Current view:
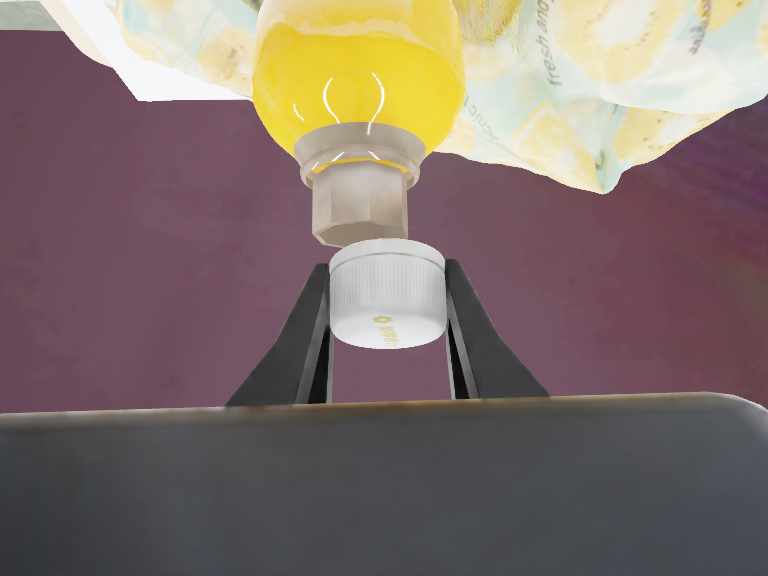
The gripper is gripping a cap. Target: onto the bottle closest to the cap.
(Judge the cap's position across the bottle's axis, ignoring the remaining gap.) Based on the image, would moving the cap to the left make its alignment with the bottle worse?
No

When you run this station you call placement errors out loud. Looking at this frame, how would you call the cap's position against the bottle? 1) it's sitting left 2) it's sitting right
2

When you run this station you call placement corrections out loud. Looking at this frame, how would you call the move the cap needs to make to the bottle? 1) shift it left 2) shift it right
1

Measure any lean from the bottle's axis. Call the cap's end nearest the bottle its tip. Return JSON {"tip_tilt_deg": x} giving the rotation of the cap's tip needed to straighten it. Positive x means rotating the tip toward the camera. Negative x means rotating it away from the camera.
{"tip_tilt_deg": 11}

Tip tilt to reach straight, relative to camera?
11° toward the camera.

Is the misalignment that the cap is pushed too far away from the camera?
Yes
